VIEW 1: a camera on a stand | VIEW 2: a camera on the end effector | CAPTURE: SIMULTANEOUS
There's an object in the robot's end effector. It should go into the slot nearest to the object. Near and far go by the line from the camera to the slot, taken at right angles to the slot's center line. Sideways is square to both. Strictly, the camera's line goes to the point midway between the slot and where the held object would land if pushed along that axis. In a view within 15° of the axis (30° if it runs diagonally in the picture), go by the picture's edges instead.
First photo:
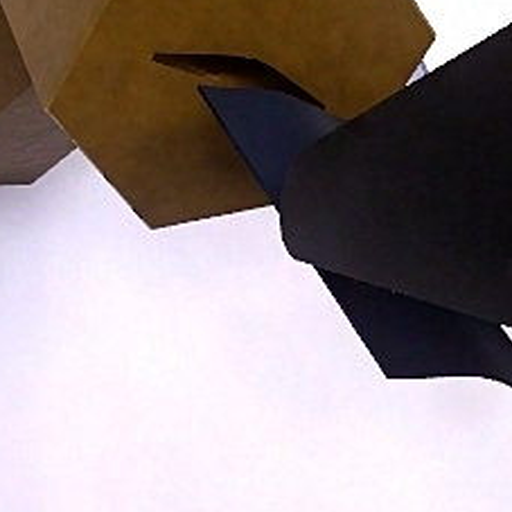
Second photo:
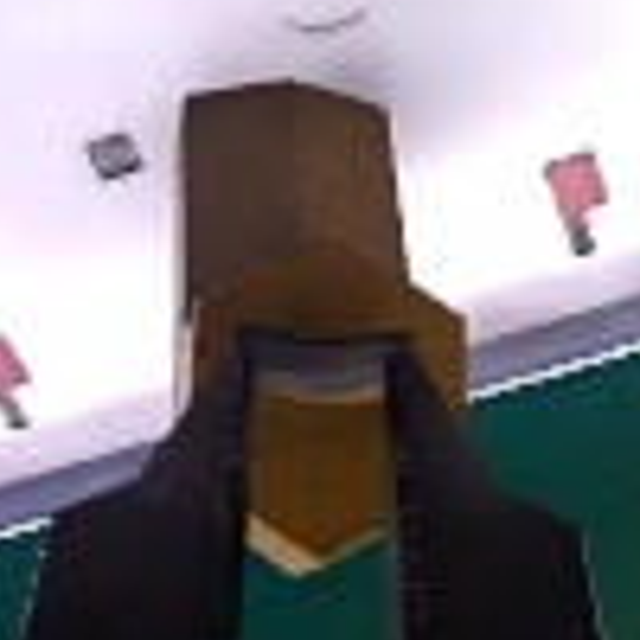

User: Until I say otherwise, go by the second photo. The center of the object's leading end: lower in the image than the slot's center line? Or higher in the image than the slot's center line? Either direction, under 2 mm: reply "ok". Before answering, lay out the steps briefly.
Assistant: Leading end at (318,389), slot at (329,391)
Gap along the axis ≈ 3.2 mm
Pushed straight in, it lands at (315,393)
Its miss has a component of 1.9 px toward the bottom of the picture
Scale that way ≈ 10.12 px/mm
Offset = 1.9 / 10.12 = 0.2 mm
=> ok
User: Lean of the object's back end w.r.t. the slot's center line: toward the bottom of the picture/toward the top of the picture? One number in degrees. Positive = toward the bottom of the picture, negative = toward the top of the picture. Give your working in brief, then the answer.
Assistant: Leading end at (318,389)
30 mm back along its center line: (324,339)
If it were straight, that would be at (360,342)
The difference has a component of 2.8 px toward the top of the picture
At about 12.09 px/mm, that's 2.8 / 12.09 = 0.2 mm
Its back end leans asin(0.2 / 30) = 0° that way
=> 0
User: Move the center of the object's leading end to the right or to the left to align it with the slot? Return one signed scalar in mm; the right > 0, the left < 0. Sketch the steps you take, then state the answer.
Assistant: Leading end at (318,389), slot at (329,391)
Gap along the axis ≈ 3.2 mm
Pushed straight in, it lands at (315,393)
Its miss has a component of 14.8 px to the left
Scale that way ≈ 9.63 px/mm
Offset = 14.8 / 9.63 = 1.5 mm
=> 1.5
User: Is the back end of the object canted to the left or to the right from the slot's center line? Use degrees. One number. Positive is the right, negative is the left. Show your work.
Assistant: Leading end at (318,389)
30 mm back along its center line: (324,339)
If it were straight, that would be at (360,342)
The difference has a component of 36.1 px to the left
At about 11.64 px/mm, that's 36.1 / 11.64 = 3.1 mm
Its back end leans asin(3.1 / 30) = 6° that way, so its leading end points to the right
=> -6
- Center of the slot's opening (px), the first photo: (247,73)
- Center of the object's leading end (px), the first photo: (277,98)
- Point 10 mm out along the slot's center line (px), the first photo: (289,146)
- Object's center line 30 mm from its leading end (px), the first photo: (465,365)
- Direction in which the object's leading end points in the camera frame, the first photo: [-0.36, -0.54, 0.76]
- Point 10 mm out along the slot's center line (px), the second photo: (342,378)
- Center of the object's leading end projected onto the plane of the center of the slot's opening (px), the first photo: (264,76)
